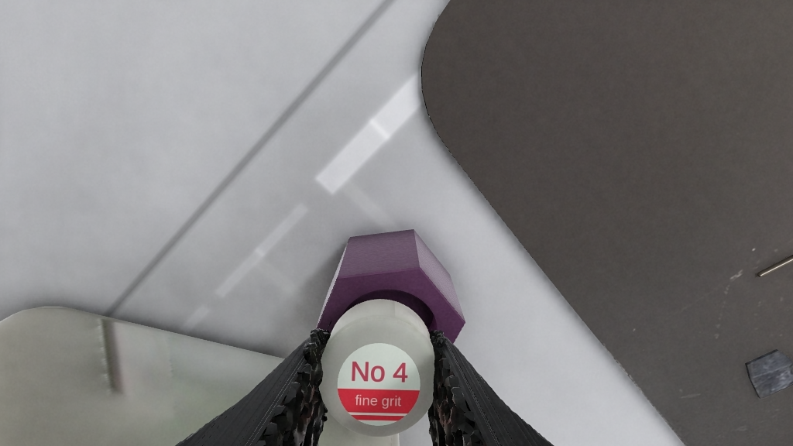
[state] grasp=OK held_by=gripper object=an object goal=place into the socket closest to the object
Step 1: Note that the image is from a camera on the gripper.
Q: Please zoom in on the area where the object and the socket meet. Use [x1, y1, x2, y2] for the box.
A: [280, 236, 490, 446]
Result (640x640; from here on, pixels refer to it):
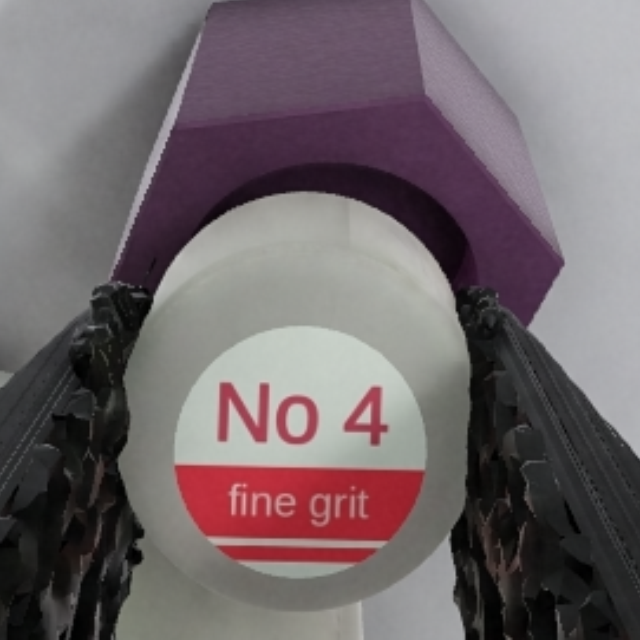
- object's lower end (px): (304, 349)
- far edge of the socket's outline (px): (324, 413)
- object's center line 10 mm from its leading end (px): (301, 393)
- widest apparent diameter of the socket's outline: 300 px
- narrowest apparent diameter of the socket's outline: 250 px
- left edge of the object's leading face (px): (145, 345)
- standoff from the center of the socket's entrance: 12.1 mm
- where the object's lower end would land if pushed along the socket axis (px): (308, 271)
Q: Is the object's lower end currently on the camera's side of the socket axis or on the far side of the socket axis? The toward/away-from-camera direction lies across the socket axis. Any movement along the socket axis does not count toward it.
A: camera's side
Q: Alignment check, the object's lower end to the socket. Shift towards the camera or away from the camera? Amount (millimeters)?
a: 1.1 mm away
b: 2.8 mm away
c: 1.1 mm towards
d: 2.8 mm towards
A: b
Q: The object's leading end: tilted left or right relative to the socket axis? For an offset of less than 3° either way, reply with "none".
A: none
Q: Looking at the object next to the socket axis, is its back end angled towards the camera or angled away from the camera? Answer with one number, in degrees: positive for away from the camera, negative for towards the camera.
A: -19.4
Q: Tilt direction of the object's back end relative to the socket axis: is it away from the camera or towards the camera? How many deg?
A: 19.4° towards
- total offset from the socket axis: 3.6 mm
